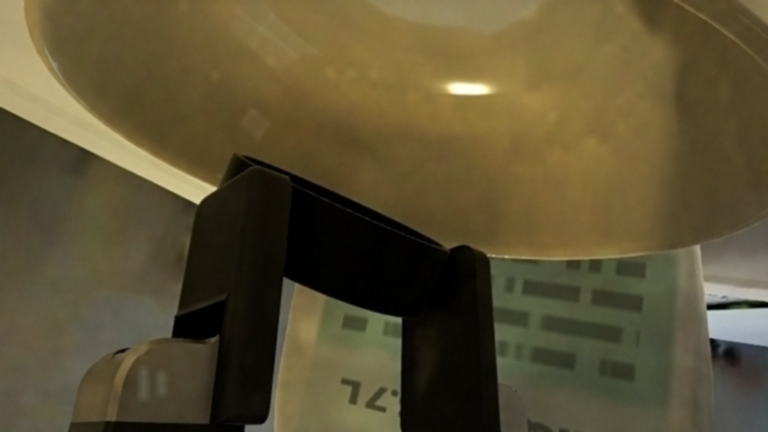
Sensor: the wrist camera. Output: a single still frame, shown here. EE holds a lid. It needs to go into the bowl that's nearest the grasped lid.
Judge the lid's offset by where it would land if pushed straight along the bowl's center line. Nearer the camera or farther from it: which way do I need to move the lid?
Nearer the camera.
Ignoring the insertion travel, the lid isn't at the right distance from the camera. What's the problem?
It's too far from the camera.
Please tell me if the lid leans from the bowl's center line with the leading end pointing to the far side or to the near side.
near side
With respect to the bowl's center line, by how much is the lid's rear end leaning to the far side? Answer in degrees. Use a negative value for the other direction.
17
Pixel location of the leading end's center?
(344,201)
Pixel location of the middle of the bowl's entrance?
(394,169)
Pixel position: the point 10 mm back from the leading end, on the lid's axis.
(325,244)
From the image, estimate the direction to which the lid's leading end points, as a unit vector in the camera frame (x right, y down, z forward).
[0.42, -0.91, -0.04]
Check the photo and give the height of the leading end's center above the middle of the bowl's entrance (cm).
0.88 cm
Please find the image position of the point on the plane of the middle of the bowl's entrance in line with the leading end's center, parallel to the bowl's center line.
(353,162)
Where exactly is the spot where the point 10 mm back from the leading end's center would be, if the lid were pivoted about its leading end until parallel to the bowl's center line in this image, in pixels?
(334,246)
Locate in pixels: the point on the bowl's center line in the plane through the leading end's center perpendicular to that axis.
(386,208)
